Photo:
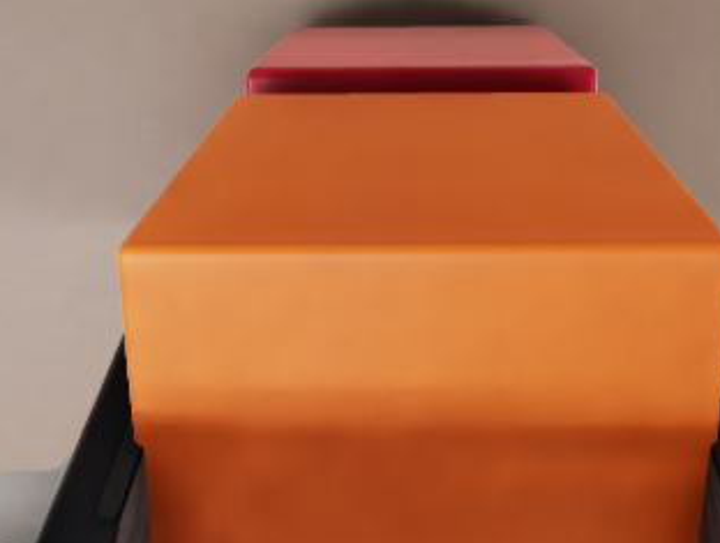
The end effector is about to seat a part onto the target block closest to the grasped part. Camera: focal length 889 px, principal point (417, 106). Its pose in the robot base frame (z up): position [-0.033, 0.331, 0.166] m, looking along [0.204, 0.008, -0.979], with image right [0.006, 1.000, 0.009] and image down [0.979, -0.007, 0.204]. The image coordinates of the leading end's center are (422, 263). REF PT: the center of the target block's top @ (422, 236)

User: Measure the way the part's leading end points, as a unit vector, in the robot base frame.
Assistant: [-0.06, 0.01, -1.00]

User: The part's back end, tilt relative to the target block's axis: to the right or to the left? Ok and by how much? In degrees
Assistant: 1° left

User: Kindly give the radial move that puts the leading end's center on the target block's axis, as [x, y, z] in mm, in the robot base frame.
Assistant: [-3.0, 0.1, 0.0]

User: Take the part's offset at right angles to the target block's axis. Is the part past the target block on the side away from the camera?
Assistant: Yes

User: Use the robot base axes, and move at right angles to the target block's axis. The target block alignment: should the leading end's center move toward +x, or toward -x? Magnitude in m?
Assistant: 0.0030 m -x

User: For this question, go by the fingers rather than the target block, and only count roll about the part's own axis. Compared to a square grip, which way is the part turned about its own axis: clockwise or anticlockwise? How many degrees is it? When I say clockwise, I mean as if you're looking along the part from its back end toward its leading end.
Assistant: 1° anticlockwise

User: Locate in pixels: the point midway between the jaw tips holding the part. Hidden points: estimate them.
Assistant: (425, 298)

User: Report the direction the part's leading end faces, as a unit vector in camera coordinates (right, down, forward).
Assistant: [0.00, -0.26, 0.97]

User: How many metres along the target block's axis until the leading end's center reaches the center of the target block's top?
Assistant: 0.0027 m

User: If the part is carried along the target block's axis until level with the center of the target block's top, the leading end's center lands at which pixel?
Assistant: (422, 256)

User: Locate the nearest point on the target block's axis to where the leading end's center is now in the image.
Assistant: (423, 243)
